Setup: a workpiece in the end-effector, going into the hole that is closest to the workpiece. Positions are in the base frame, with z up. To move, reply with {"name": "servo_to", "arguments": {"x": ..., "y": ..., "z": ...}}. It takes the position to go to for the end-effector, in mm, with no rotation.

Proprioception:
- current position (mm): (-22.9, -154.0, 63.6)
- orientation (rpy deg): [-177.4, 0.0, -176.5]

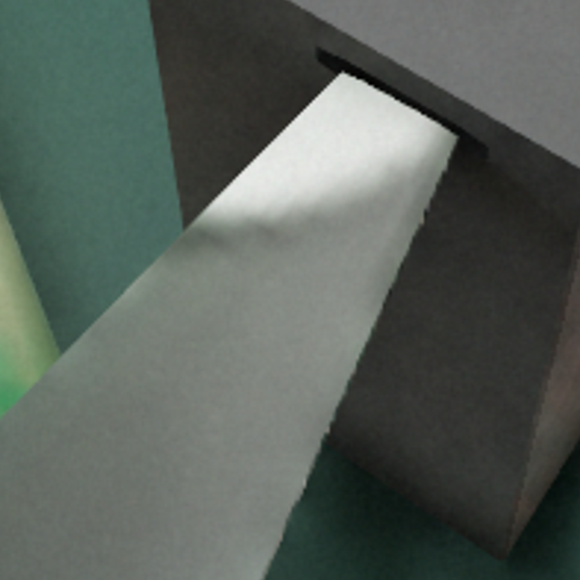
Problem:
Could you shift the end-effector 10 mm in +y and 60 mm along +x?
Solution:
{"name": "servo_to", "arguments": {"x": 37.1, "y": -144.0, "z": 63.6}}
